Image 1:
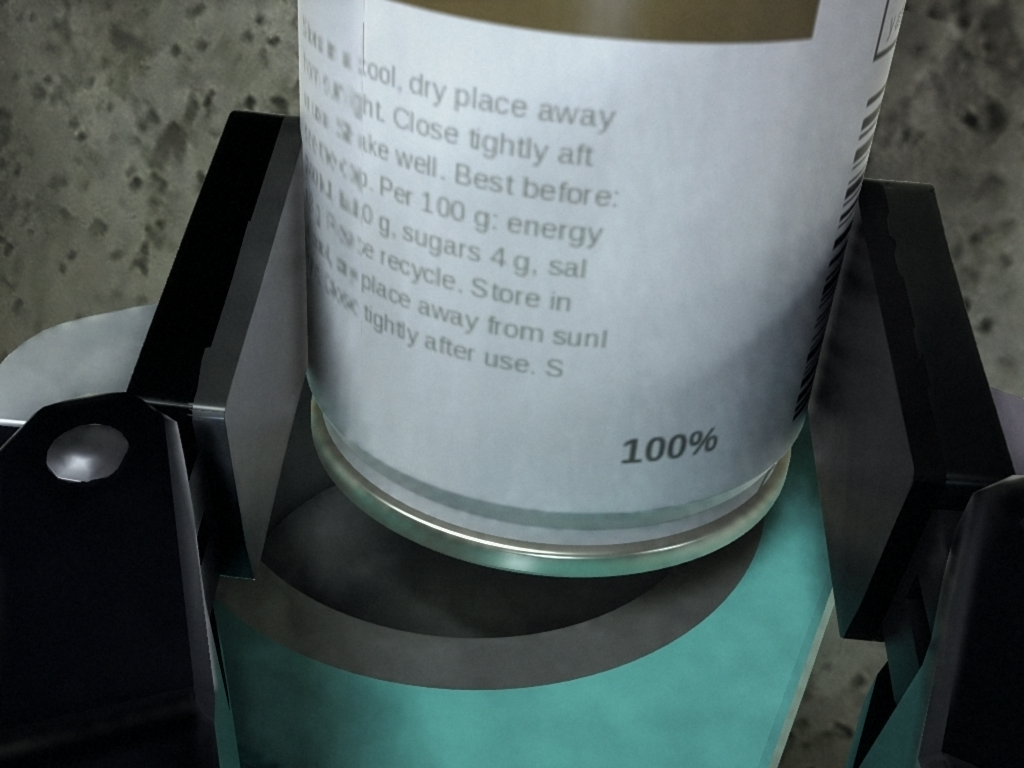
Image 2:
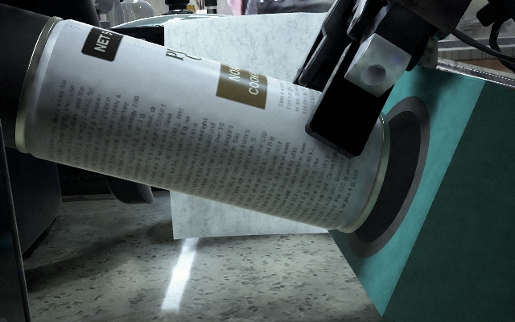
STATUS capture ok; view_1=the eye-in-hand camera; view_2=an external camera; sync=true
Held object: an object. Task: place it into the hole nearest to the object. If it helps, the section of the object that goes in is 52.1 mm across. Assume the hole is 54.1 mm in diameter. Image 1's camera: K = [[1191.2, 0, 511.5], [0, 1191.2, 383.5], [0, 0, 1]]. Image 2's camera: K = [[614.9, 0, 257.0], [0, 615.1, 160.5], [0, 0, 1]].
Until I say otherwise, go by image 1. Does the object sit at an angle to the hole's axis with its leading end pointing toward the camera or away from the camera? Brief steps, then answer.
Leading end at (549, 423)
30 mm back along its center line: (578, 161)
If it were straight, that would be at (576, 170)
The difference has a component of 9.9 px away from the camera
At about 4.58 px/mm, that's 9.9 / 4.58 = 2.2 mm
Its back end leans asin(2.2 / 30) = 4° that way, so its leading end points toward the camera
Answer: toward

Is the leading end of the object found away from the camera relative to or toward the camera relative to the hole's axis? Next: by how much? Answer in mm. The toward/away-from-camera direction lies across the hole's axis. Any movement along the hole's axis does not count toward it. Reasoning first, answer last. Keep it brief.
Image 1: leading end at (549, 423), hole at (468, 455)
Image 2: leading end at (361, 171), hole at (383, 176)
Let g be the gap along the axis, d the offset away from image 1's camera, and s the offset to the right in image 1
s ≈ 8.6 mm
In image 1 it looks 3.9 mm out along the axis: 0.77 g + 0.63 d - 0.03 s = 3.9
In image 2 it looks 1.2 mm across the axis (down is positive): 0.97 d + 0.26 s = 1.2
Solving: g = 6.3 mm, d = -1.1 mm
Answer: toward, 1.1 mm
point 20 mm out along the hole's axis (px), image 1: (477, 303)
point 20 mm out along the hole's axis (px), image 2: (337, 159)
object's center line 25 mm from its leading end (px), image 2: (303, 155)
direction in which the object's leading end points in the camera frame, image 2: [0.95, 0.25, 0.18]
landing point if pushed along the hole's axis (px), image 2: (375, 176)
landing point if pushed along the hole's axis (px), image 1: (545, 467)

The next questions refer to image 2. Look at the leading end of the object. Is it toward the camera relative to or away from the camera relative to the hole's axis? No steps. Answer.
away
